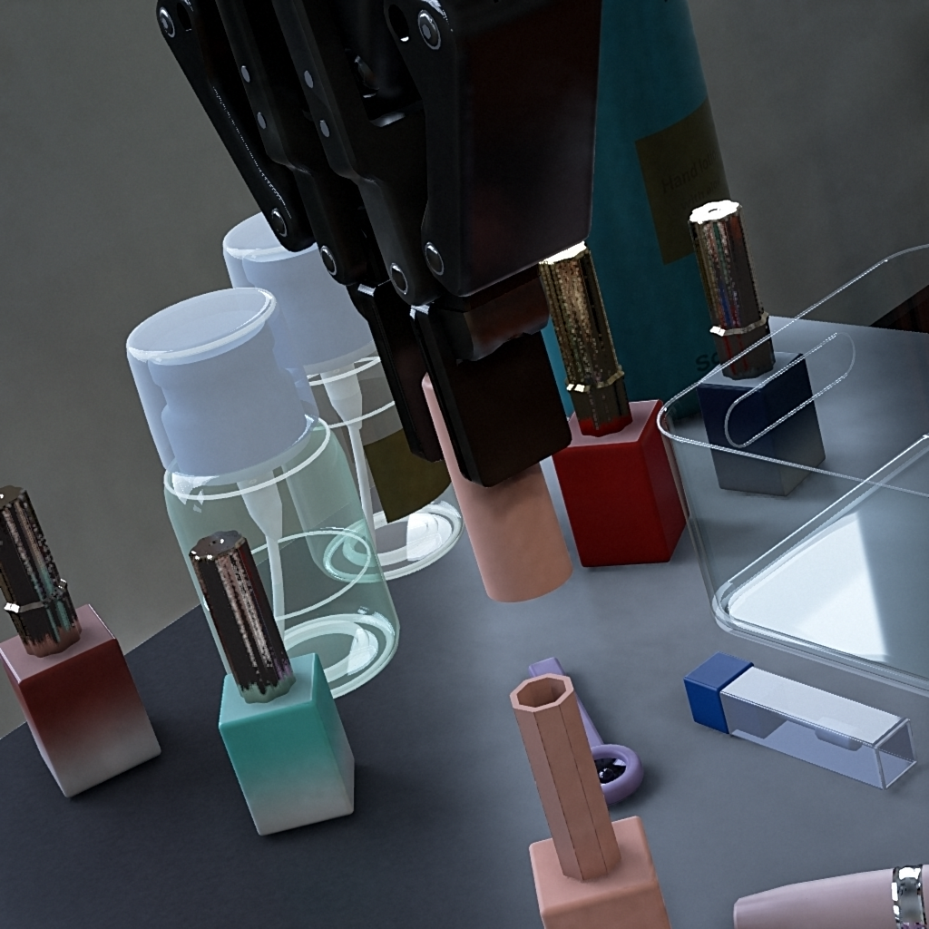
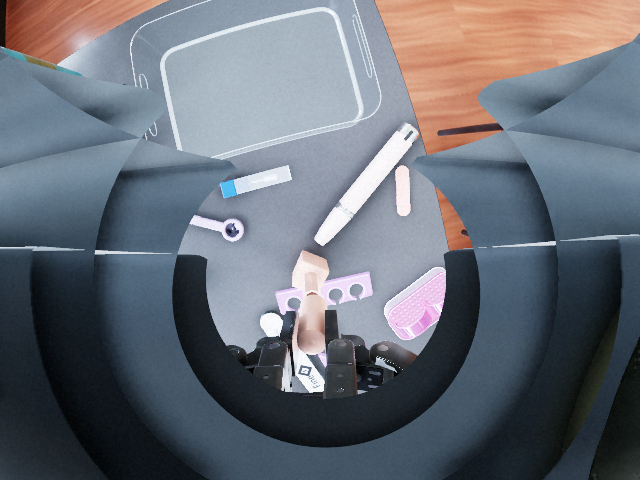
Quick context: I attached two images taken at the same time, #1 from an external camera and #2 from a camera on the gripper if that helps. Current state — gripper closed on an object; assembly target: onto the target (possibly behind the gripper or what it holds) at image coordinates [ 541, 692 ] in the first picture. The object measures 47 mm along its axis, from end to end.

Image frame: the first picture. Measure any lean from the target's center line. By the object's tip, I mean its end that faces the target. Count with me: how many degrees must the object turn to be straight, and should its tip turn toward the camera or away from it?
3 degrees, away from the camera.
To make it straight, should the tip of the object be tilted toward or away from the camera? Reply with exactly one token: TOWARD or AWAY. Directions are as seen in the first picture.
AWAY
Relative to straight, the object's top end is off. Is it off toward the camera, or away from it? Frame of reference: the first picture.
away
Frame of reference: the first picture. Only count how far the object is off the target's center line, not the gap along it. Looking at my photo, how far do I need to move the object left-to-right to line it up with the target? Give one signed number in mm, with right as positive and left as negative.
-4.1 mm
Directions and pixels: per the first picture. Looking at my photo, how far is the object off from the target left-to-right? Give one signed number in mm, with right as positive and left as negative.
+4.1 mm
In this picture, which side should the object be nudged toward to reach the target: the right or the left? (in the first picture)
It should be nudged toward the left.
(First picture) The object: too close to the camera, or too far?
Too far
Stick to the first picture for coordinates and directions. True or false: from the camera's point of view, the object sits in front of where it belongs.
False
